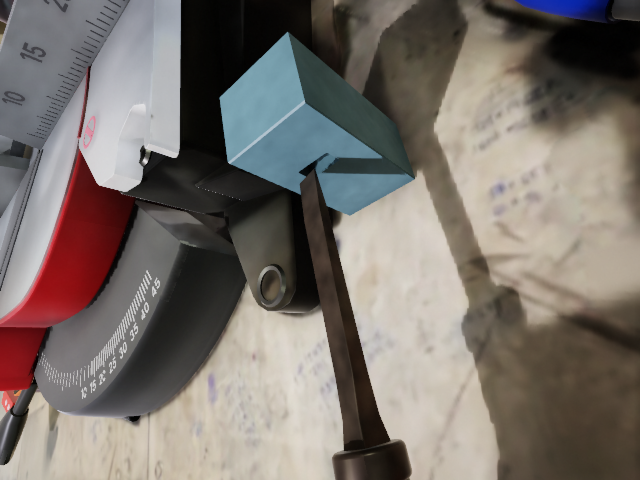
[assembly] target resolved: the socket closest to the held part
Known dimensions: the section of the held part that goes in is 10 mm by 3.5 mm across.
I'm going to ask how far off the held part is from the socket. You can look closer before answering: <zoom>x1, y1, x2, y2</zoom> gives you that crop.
<zoom>240, 120, 390, 270</zoom>
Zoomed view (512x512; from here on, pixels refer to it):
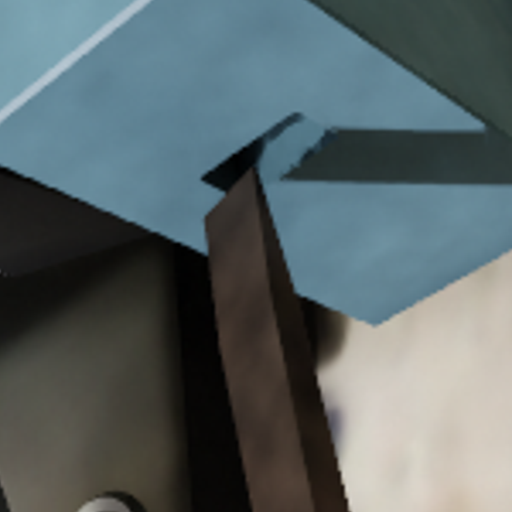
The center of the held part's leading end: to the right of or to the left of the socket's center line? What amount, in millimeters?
5.0 mm left
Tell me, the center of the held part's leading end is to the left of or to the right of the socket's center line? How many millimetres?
5.0 mm left
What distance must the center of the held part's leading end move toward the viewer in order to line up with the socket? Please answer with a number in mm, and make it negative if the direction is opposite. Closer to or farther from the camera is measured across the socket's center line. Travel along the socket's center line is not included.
-3.1
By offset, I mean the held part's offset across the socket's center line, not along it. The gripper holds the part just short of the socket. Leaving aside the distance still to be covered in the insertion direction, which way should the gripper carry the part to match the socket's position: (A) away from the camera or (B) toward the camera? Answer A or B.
A
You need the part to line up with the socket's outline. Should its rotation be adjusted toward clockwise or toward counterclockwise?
It should be adjusted toward clockwise.
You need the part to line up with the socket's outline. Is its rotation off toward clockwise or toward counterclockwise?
It's off toward counterclockwise.
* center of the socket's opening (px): [268, 158]
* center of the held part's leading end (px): [229, 193]
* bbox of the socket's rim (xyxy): [197, 110, 340, 201]
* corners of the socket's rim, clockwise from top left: [197, 178], [296, 110], [340, 137], [243, 201]
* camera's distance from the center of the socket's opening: 15.3 cm
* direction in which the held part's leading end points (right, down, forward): [-0.20, -0.89, 0.40]
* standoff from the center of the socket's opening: 5.3 mm
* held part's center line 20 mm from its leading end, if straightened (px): [266, 357]
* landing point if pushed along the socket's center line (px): [220, 152]
